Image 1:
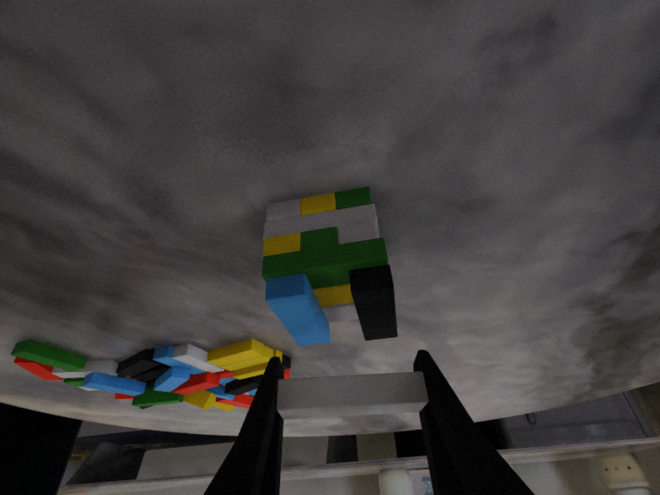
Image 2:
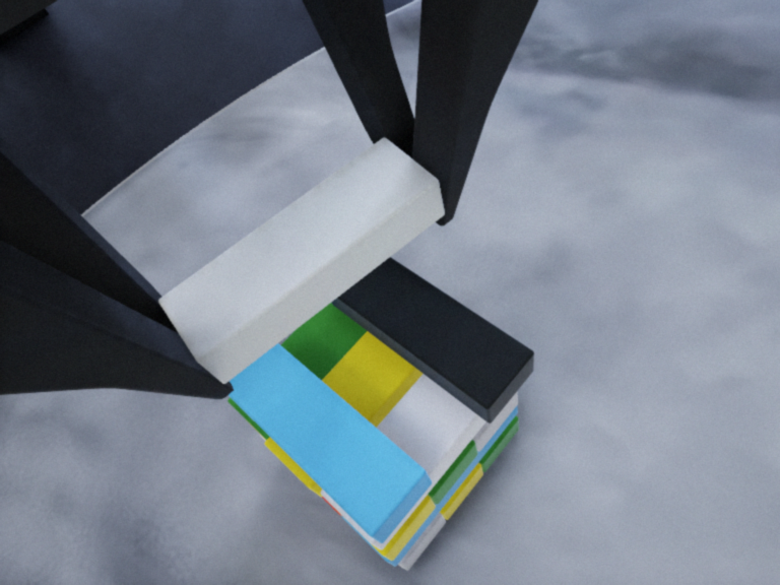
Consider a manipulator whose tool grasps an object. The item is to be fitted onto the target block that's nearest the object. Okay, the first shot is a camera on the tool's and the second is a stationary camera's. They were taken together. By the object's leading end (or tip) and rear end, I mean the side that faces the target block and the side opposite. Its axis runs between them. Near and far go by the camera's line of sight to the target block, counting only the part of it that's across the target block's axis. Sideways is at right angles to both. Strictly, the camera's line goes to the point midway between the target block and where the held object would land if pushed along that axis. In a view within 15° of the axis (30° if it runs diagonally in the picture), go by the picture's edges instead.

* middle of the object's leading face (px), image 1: (349, 381)
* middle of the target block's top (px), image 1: (336, 296)
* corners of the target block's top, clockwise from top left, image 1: (312, 289), (353, 284), (357, 302), (320, 307)
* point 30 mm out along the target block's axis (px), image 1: (340, 363)
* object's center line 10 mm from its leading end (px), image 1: (352, 410)
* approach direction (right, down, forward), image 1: [-0.05, -0.80, 0.60]
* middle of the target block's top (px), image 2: (365, 375)
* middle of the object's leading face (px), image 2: (316, 270)
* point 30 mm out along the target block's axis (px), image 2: (329, 315)
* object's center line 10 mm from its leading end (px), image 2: (298, 239)
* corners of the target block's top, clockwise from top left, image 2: (366, 329), (415, 368), (365, 424), (316, 381)
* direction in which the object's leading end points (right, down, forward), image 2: [0.20, 0.51, 0.84]
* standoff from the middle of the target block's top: 38.2 mm
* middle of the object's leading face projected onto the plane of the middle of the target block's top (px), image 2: (364, 354)
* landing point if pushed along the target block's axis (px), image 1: (342, 291)
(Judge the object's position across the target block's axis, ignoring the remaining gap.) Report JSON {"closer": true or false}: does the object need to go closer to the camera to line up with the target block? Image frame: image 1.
{"closer": false}
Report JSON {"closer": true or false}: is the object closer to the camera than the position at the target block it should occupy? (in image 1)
{"closer": true}
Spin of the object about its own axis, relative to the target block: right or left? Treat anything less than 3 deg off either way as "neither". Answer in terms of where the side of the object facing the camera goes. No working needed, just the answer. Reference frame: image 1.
right
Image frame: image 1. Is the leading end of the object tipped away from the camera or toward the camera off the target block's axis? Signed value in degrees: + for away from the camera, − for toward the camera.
0
